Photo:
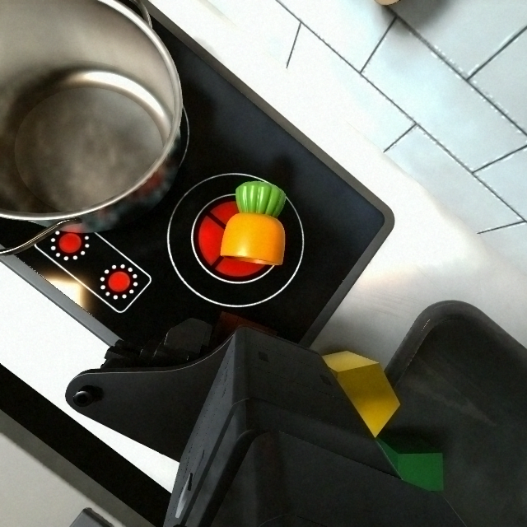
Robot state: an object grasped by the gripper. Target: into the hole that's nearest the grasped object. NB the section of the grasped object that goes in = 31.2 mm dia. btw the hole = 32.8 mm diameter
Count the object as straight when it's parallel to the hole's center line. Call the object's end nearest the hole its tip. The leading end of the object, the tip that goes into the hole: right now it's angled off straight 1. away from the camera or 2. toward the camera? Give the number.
1
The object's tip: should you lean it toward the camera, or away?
toward
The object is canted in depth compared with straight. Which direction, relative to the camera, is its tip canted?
Away from the camera
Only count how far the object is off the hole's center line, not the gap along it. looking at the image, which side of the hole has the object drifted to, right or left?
right
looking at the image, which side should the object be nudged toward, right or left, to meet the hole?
left
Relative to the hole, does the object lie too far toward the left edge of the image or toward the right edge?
It lies too far toward the right edge.
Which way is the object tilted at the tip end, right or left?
Right
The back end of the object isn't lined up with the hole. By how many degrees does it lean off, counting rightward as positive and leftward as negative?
-13°
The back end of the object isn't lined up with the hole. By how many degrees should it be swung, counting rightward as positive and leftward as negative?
+13°
